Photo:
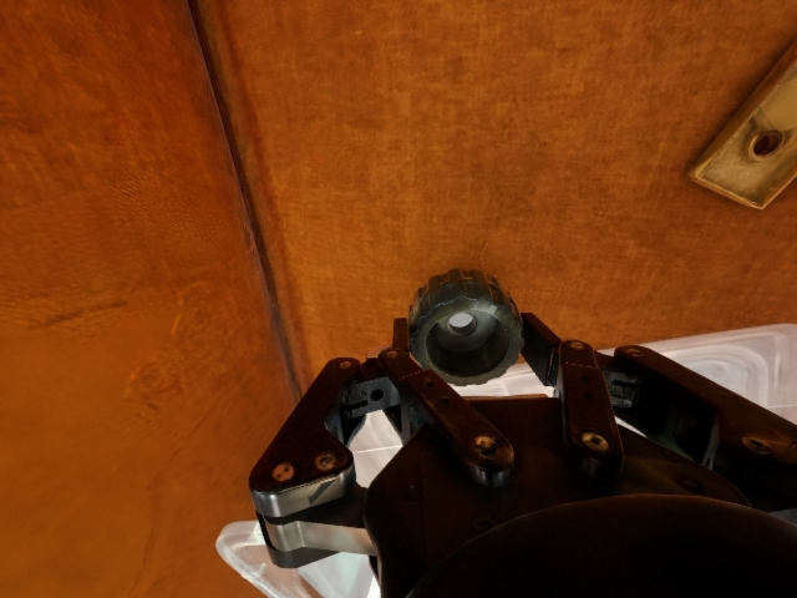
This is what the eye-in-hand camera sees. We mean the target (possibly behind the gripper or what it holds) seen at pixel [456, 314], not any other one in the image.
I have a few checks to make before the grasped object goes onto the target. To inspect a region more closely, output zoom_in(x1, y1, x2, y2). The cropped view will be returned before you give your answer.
zoom_in(390, 230, 560, 400)
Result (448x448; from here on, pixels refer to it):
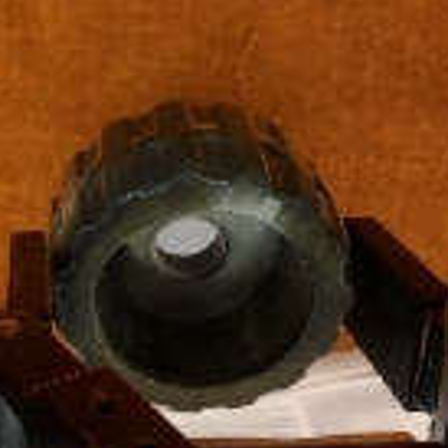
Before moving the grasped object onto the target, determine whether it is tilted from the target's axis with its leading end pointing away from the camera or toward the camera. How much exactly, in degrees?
0°
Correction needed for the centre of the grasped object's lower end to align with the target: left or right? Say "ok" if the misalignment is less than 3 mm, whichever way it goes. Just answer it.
ok
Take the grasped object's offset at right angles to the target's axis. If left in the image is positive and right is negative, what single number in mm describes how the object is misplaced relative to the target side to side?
-2 mm
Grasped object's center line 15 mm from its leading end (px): [192, 262]
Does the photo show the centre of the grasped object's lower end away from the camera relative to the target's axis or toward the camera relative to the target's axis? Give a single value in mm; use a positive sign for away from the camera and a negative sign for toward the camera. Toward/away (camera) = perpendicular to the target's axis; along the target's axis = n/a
-1
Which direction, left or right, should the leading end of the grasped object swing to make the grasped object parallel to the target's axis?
Right
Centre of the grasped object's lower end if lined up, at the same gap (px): [175, 227]
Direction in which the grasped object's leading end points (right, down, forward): [0.07, -0.48, 0.88]
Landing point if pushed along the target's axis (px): [183, 219]
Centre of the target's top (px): [175, 222]
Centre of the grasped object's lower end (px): [184, 224]
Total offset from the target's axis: 2 mm
